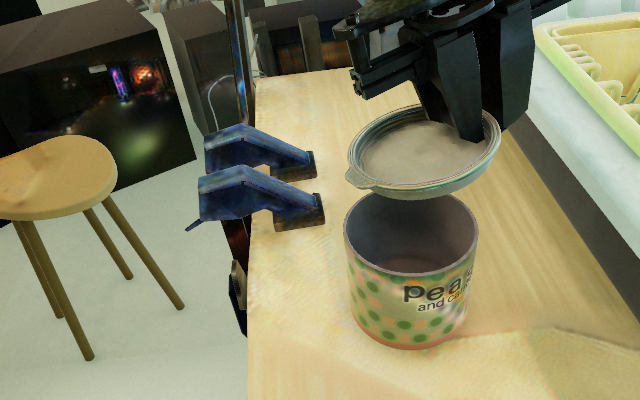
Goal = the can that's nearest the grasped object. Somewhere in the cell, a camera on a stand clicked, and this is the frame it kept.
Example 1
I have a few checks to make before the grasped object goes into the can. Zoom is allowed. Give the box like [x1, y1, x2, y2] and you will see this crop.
[290, 110, 530, 350]
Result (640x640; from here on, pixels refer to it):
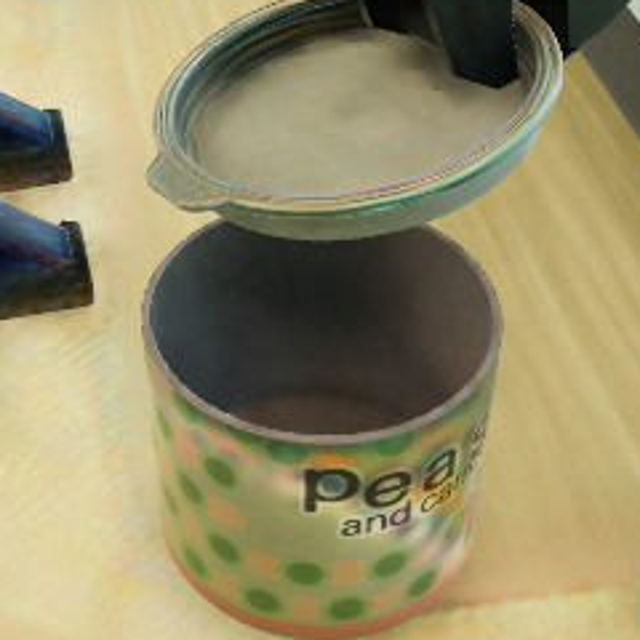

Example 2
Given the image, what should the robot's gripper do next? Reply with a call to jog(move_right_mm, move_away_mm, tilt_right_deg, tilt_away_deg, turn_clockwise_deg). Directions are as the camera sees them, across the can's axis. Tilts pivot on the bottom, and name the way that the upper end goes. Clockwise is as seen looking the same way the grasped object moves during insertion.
jog(-5.3, -7.8, 11, 0, 0)
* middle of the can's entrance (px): (318, 307)
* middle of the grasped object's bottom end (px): (356, 126)
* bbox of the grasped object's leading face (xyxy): [183, 30, 543, 241]
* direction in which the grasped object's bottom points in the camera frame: [0.27, 0.76, 0.59]
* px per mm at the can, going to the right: 5.7
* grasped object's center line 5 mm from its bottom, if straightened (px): (357, 101)
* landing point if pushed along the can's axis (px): (349, 279)
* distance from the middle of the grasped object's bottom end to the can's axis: 9.5 mm
